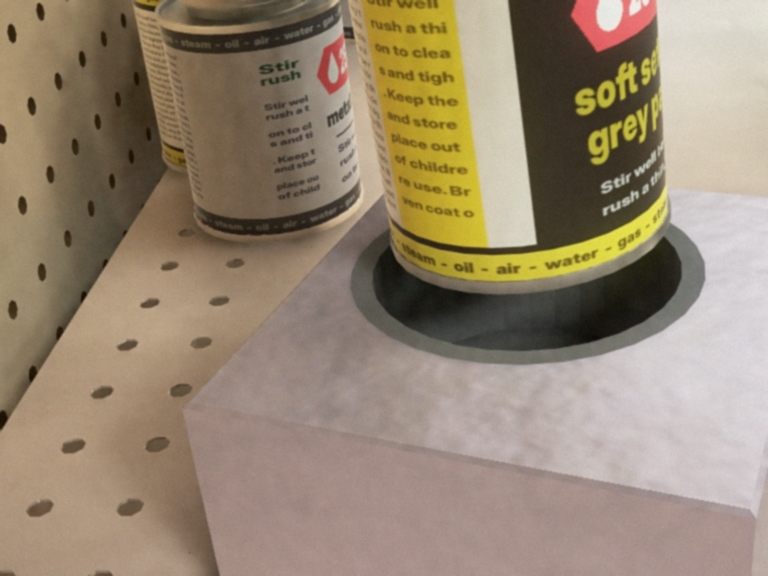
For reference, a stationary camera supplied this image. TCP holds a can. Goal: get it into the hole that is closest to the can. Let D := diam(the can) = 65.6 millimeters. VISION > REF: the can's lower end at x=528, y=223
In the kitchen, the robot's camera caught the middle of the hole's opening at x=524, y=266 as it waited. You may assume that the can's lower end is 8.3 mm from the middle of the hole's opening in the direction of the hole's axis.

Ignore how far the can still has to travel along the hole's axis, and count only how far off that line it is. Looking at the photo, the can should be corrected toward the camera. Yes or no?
Yes
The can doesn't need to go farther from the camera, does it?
No, it doesn't.
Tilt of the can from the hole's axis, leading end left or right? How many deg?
4° right
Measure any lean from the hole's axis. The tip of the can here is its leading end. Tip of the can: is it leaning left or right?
Right.
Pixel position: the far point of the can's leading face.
x=525, y=166
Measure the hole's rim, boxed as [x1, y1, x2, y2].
[372, 200, 681, 350]
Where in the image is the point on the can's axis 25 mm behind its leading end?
x=516, y=124
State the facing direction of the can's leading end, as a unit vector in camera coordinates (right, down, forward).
[0.17, 0.86, 0.48]
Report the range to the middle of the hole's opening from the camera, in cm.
26.8 cm
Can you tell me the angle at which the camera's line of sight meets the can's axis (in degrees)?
63
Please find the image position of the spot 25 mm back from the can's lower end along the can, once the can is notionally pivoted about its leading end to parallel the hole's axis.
x=524, y=123
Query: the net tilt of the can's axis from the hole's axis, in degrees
4
